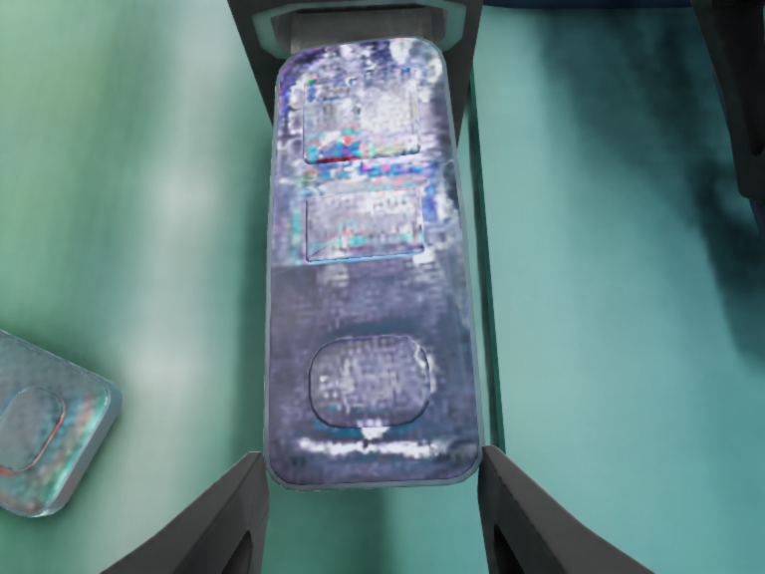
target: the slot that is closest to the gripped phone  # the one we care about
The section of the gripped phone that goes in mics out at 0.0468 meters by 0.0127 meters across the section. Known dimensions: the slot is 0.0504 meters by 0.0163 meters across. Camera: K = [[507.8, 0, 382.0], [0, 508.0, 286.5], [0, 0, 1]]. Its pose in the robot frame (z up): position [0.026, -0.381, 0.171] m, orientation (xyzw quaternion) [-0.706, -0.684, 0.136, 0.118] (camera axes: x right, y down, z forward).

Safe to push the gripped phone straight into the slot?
Not yet. Twist the gripped phone 5° clockwise, as seen from its back end. Then slide it straight in.

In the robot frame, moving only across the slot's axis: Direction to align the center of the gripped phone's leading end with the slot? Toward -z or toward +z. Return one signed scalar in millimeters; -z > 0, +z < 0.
0.6

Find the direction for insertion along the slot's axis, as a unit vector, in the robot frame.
[-1.00, 0.00, 0.00]

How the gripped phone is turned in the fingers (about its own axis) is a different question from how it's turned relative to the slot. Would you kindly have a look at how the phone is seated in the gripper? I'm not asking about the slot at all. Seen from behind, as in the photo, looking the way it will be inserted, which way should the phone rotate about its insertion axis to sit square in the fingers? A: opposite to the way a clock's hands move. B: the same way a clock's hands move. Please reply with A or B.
B

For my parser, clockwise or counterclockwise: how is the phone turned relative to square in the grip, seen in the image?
counterclockwise

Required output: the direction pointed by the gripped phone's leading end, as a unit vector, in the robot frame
[-1.00, -0.01, 0.02]

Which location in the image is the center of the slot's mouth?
[360, 30]

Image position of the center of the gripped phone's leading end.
[360, 51]

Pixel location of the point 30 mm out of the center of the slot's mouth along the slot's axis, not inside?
[361, 113]

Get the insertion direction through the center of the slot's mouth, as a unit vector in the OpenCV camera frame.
[-0.03, -0.93, 0.35]

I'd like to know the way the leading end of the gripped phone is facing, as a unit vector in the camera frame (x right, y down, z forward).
[-0.04, -0.94, 0.33]

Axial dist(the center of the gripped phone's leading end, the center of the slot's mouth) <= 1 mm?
no

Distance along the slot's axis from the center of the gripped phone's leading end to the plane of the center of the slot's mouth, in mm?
8.7 mm

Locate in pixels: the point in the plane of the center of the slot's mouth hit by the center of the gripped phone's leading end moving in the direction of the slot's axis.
[360, 28]
